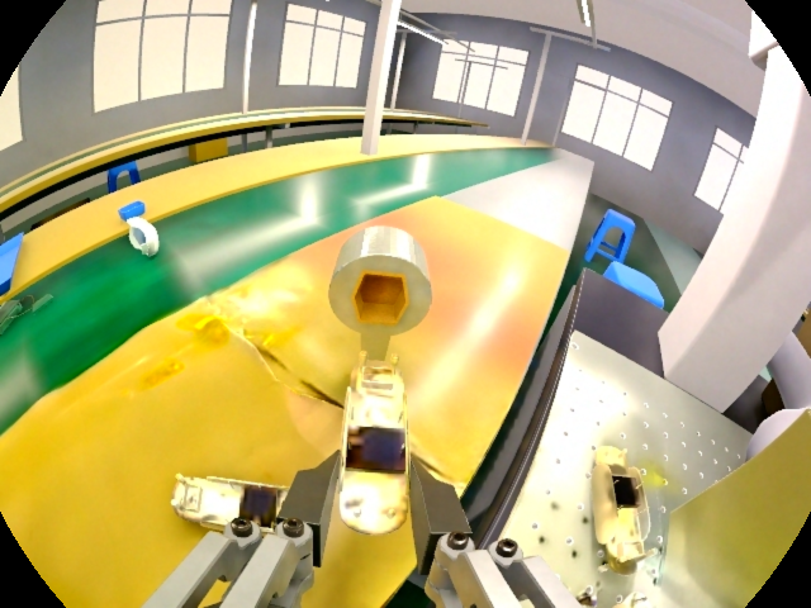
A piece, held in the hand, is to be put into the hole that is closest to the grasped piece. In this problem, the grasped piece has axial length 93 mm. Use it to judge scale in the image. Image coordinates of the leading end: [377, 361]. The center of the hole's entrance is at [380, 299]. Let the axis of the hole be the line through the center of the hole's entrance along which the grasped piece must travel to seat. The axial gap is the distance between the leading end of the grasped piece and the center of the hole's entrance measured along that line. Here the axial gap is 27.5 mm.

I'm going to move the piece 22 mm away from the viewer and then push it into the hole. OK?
No. That move goes the wrong way. Move the piece 22 mm toward the viewer. Then push it straight in.
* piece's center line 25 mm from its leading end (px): [376, 398]
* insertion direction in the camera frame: [-0.04, -0.62, 0.79]
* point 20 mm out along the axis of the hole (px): [379, 322]
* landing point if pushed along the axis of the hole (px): [378, 328]
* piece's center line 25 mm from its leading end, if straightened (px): [376, 398]
